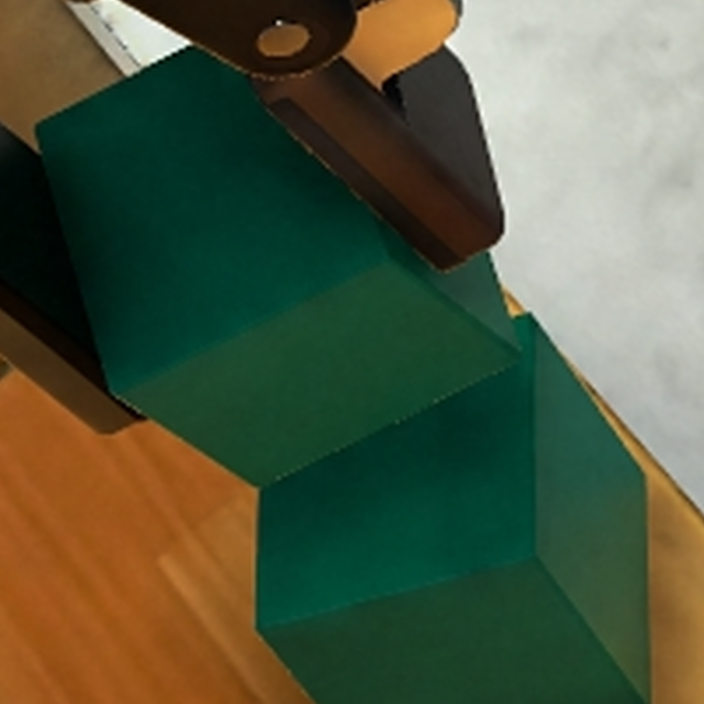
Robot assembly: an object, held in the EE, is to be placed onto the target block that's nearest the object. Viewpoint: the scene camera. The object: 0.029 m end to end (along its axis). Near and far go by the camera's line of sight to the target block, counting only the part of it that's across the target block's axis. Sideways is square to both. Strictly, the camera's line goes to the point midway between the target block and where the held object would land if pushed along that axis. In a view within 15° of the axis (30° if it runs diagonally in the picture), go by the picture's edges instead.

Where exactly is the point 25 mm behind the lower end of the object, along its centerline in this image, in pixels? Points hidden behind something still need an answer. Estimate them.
(226, 203)
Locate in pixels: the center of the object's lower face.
(348, 293)
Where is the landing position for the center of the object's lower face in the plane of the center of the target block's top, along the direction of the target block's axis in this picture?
(437, 414)
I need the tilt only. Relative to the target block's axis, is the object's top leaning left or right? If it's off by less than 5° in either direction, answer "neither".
Left
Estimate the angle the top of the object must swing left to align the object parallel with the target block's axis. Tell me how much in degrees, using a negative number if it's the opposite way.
-9
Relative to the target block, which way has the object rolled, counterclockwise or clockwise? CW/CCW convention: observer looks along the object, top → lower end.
Counterclockwise
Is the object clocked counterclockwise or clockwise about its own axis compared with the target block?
Counterclockwise
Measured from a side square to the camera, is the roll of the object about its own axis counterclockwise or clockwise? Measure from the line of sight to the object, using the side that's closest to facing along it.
Clockwise
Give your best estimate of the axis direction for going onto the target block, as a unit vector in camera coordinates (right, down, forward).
[0.41, 0.57, 0.71]
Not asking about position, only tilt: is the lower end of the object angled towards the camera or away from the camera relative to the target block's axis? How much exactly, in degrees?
Away, 13°
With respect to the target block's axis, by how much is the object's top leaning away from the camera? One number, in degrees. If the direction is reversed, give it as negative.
-13
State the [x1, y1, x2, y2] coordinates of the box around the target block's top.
[249, 306, 535, 632]
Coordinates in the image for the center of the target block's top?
(392, 467)
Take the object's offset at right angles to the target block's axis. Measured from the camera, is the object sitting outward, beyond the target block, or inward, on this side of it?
Outward
